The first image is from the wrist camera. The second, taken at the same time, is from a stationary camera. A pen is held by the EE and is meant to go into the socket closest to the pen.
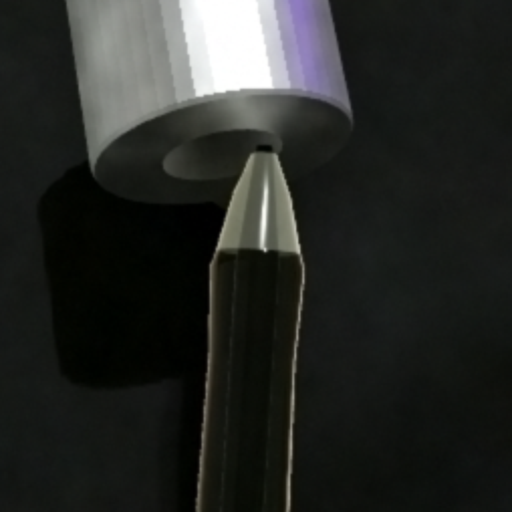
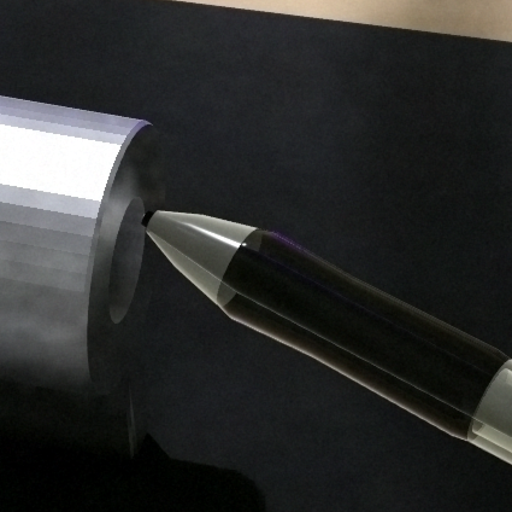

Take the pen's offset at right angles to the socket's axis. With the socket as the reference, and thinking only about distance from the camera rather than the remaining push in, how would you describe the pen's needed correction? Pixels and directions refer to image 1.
Further from the camera

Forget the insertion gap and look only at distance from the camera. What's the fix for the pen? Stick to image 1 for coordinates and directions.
Move it away from the camera.

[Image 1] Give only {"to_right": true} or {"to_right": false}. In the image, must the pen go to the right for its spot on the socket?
{"to_right": false}

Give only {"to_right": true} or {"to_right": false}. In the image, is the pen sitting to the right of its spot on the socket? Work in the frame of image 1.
{"to_right": true}

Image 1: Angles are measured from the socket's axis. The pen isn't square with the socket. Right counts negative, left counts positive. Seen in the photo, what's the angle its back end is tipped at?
13.7°

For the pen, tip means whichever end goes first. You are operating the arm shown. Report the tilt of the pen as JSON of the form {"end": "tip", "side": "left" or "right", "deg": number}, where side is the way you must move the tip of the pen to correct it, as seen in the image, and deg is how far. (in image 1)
{"end": "tip", "side": "left", "deg": 13.7}

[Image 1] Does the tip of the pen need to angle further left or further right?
Further left

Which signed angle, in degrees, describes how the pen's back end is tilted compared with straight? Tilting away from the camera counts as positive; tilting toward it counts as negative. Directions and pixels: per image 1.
+10.8°

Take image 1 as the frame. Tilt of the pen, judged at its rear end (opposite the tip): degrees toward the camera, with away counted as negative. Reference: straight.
-10.8°
